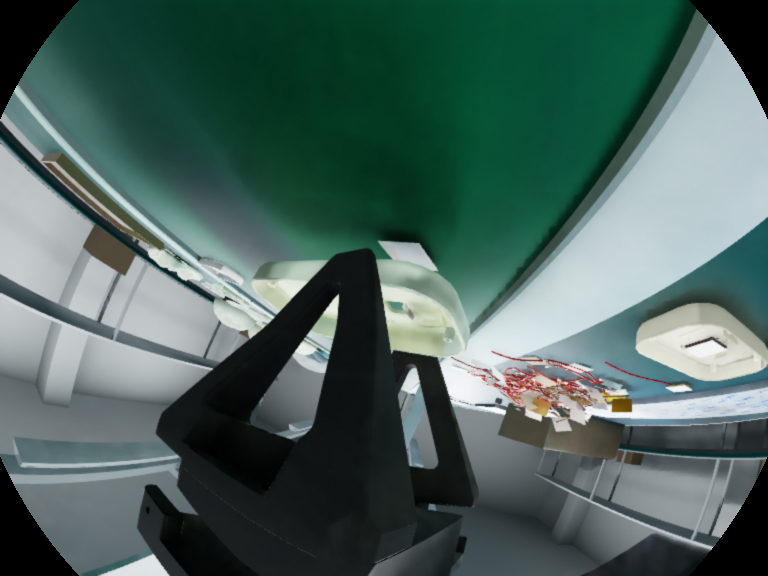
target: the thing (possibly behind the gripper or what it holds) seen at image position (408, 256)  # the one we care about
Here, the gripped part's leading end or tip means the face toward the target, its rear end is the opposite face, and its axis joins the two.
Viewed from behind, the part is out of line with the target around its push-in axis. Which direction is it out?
Clockwise

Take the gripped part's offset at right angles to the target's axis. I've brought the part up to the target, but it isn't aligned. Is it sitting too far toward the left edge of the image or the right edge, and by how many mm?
The left edge, 15 mm

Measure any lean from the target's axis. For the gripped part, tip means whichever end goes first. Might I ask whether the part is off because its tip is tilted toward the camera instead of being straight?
No

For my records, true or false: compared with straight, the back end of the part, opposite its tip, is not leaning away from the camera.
True
